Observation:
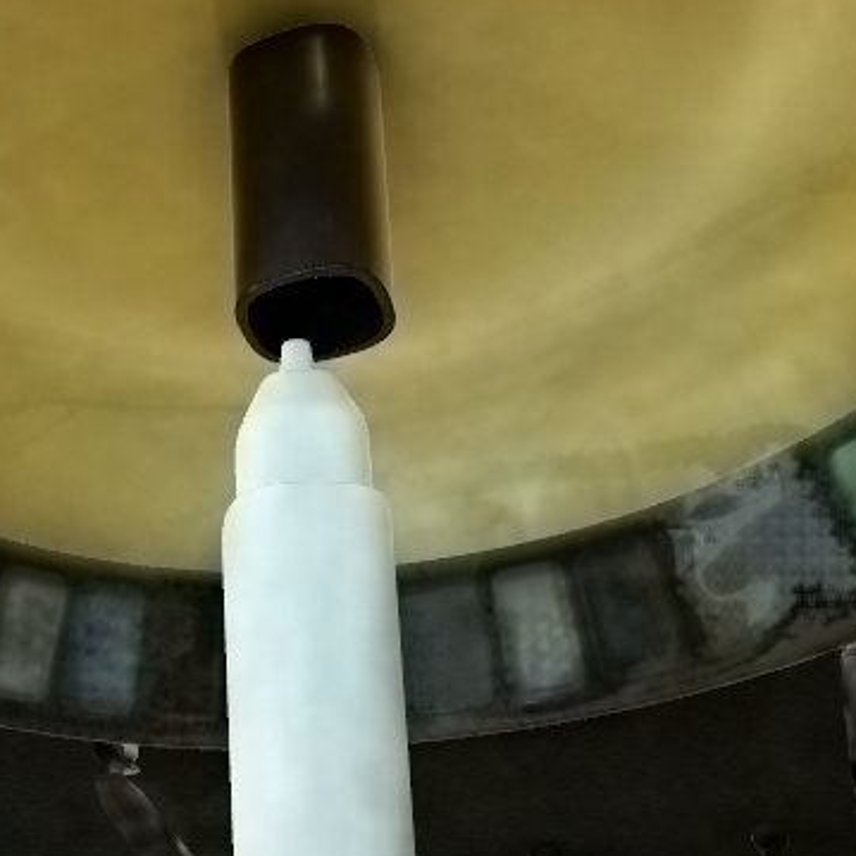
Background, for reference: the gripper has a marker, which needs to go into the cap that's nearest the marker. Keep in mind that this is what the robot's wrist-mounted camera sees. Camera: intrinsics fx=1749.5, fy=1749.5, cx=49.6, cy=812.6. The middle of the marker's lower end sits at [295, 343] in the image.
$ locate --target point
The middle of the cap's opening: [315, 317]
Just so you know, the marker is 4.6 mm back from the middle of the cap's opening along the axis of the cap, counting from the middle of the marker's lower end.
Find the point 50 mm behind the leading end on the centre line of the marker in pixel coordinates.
[316, 732]

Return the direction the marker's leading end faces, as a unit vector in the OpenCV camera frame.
[0.01, -0.92, 0.40]

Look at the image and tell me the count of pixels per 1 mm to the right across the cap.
8.7

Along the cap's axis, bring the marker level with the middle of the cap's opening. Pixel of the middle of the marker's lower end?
[293, 309]

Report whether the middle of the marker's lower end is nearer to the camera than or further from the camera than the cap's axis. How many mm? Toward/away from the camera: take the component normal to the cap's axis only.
Nearer, 2 mm

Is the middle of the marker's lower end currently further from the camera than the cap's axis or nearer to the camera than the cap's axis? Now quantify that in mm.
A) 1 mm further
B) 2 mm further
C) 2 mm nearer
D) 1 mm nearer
C

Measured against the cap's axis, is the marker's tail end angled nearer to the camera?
Yes

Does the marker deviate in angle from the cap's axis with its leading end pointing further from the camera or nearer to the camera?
Further
